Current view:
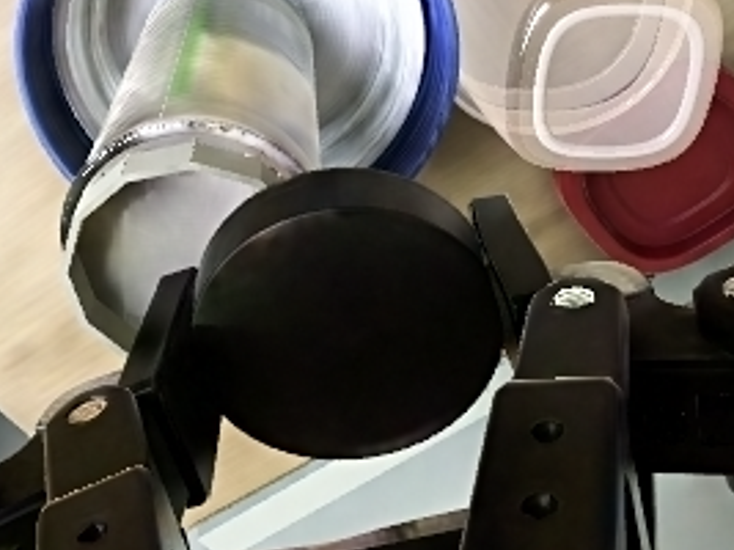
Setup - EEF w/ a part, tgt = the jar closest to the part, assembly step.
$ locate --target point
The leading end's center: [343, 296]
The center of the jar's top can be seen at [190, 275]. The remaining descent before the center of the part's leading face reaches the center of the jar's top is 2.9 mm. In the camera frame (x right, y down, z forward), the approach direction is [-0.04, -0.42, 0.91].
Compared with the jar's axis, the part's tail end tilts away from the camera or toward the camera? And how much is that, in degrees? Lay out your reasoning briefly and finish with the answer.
If it were straight, the part would be seen about 38° from end-on
It's seen about 37° from end-on
Its tail end leans 38 - 37 = 1° toward the camera, so its leading end points away from the camera
Final answer: Toward, 1°
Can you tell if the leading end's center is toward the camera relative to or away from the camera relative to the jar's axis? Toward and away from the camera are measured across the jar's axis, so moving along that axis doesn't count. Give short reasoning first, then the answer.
Leading end at [343, 296], jar at [190, 275]
Gap along the axis ≈ 2.9 mm
Pushed straight on, it lands at [342, 286]
Its miss has a component of 8.4 px away from the camera
Scale that way ≈ 4.79 px/mm
Offset = 8.4 / 4.79 = 1.8 mm
Final answer: Away
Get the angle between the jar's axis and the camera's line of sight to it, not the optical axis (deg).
37°
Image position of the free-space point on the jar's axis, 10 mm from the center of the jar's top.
[184, 313]
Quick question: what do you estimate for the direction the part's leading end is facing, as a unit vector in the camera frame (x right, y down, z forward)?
[-0.04, -0.41, 0.91]
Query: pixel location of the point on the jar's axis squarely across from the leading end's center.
[188, 286]
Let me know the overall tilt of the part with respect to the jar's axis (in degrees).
1°
